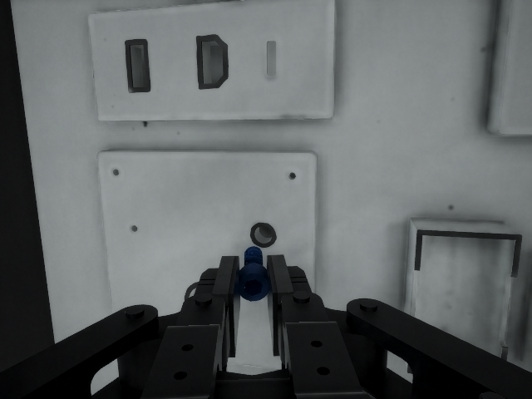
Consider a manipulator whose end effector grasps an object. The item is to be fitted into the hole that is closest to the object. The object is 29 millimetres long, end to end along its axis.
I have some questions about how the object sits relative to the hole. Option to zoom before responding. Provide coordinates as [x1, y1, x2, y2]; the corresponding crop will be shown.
[190, 210, 290, 310]
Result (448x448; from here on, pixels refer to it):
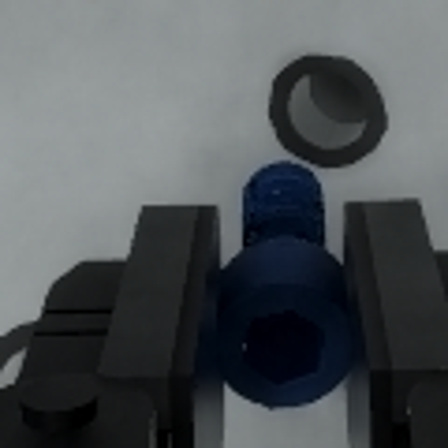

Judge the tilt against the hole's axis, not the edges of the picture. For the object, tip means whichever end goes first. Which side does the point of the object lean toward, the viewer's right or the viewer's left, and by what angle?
The viewer's left, 14°

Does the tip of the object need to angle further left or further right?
Further right

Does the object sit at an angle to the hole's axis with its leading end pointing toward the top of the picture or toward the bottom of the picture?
up

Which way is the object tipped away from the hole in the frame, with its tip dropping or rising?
rising

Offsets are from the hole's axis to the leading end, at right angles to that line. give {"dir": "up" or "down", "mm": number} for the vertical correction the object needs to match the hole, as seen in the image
{"dir": "up", "mm": 5.6}

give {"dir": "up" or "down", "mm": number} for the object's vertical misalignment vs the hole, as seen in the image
{"dir": "down", "mm": 5.6}
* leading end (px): (282, 195)
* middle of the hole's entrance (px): (326, 111)
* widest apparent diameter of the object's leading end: 81 px
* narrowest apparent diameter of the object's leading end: 71 px
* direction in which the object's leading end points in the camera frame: [-0.03, -0.33, 0.94]
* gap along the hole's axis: 11.4 mm
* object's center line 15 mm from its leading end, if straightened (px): (242, 248)
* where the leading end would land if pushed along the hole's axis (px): (309, 160)
